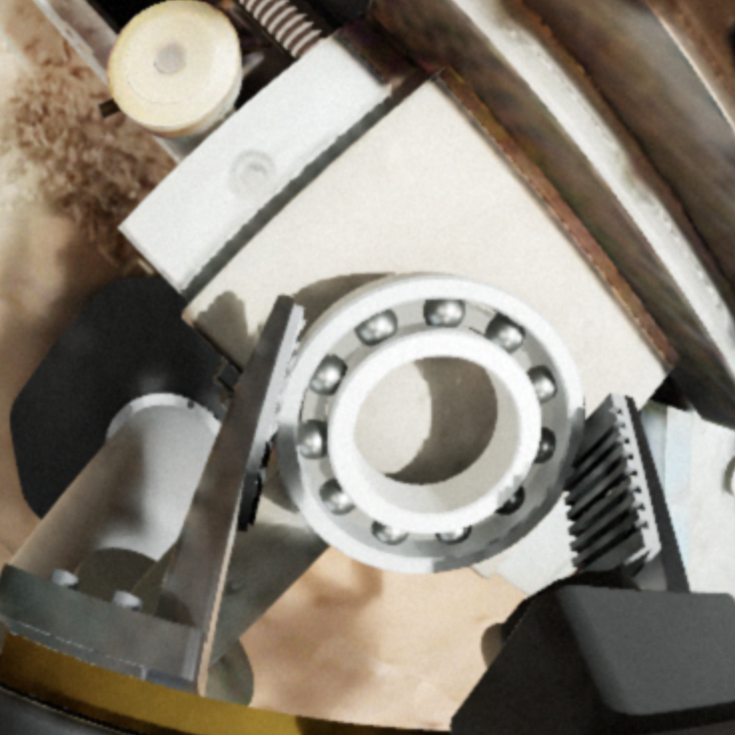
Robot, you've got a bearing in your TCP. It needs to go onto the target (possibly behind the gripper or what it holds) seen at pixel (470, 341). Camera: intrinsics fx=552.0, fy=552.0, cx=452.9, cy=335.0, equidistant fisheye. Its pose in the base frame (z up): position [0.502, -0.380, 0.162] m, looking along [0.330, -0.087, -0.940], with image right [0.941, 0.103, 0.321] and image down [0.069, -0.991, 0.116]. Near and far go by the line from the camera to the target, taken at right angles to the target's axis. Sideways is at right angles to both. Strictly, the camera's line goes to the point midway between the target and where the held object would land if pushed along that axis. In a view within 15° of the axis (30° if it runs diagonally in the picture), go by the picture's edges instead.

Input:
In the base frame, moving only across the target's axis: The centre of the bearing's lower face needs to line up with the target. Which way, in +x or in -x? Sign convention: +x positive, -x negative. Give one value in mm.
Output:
14.5
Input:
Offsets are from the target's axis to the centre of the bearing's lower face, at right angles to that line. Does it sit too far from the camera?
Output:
No.
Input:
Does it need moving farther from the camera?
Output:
Yes.
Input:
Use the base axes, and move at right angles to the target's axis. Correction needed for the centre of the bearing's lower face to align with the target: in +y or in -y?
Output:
+y
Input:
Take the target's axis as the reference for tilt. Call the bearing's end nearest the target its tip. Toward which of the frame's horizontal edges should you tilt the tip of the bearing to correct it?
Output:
Toward the bottom edge
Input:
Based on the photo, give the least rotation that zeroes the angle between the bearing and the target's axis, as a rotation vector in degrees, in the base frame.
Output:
[-4, 5, 0]
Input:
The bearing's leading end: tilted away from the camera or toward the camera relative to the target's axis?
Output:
Away
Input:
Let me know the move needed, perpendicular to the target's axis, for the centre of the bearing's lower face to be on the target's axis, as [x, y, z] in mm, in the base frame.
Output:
[14.5, 17.7, 0.0]
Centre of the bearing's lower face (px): x=424, y=415
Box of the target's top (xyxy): [176, 62, 682, 583]
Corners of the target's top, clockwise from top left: x=176, y=315, x=448, y=62, x=682, y=359, x=487, y=583
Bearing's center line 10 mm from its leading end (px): x=432, y=429
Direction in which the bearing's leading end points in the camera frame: [-0.23, -0.17, 0.96]
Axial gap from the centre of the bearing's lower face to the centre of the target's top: 12.5 mm
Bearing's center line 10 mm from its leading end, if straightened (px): x=437, y=426
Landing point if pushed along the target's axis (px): x=412, y=403
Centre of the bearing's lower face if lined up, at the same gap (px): x=487, y=347
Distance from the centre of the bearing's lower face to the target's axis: 22.9 mm
